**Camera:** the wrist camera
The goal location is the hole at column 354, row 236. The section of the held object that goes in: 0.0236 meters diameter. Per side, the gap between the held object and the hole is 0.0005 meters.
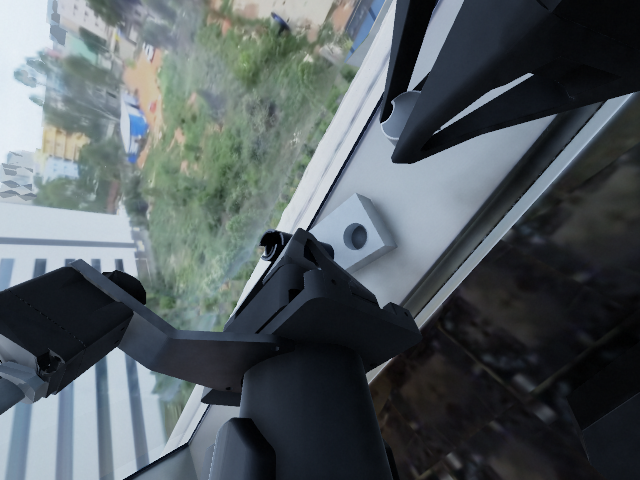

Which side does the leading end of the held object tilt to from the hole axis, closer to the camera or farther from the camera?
closer

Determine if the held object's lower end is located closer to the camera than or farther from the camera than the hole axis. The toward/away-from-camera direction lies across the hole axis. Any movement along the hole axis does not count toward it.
farther
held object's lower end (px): (325, 256)
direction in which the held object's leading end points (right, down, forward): [0.70, 0.19, 0.69]
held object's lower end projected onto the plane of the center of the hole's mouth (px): (334, 256)
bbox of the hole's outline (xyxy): [343, 222, 367, 250]
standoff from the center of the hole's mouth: 14 mm

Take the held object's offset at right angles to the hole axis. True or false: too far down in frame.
True

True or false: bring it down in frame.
False
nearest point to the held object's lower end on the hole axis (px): (346, 235)
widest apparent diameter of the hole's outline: 28 px
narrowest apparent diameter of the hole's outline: 24 px
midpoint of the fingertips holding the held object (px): (296, 242)
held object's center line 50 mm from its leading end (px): (279, 247)

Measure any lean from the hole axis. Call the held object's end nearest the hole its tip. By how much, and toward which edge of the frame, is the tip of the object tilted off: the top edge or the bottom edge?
7° toward the bottom edge

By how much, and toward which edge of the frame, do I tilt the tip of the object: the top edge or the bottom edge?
7° toward the top edge
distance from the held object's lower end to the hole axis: 29 mm
